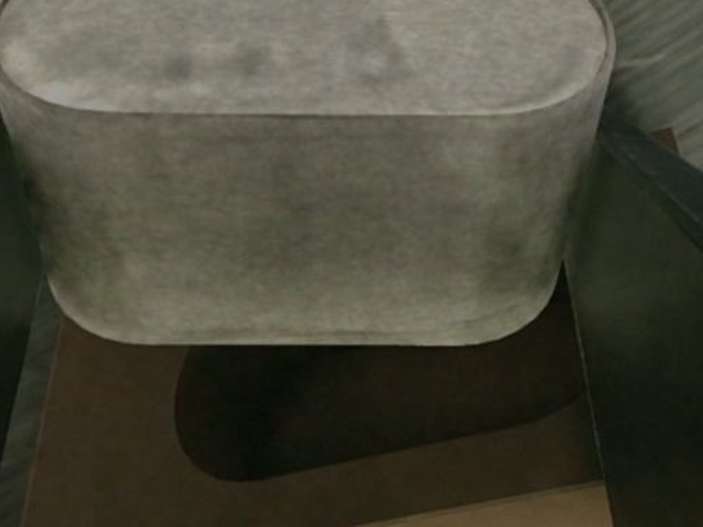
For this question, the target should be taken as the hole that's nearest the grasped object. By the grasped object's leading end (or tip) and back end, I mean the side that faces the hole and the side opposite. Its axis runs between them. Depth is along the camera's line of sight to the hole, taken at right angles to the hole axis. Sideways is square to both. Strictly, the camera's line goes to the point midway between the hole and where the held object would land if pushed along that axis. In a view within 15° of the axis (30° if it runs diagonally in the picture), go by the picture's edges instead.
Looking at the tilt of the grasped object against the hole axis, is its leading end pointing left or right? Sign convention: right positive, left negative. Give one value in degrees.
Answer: -23

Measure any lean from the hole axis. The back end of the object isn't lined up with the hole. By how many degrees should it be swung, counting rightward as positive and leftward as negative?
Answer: -23°

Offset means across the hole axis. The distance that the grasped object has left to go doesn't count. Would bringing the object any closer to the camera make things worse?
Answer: No

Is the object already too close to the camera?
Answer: No

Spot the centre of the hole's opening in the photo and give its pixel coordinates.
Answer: (380, 347)

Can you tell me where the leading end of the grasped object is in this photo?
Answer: (303, 251)

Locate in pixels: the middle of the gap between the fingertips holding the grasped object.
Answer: (304, 80)

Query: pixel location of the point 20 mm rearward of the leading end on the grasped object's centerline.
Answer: (302, 155)

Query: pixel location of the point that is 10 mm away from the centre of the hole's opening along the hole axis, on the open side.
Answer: (355, 316)

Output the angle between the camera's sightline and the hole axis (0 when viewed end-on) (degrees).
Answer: 37

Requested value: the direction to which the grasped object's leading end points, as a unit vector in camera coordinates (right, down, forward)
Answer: [-0.01, 0.74, 0.68]

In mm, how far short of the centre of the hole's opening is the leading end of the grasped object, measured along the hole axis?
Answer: 27.1 mm

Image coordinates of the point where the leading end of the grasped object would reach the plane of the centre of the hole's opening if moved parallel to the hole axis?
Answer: (377, 342)
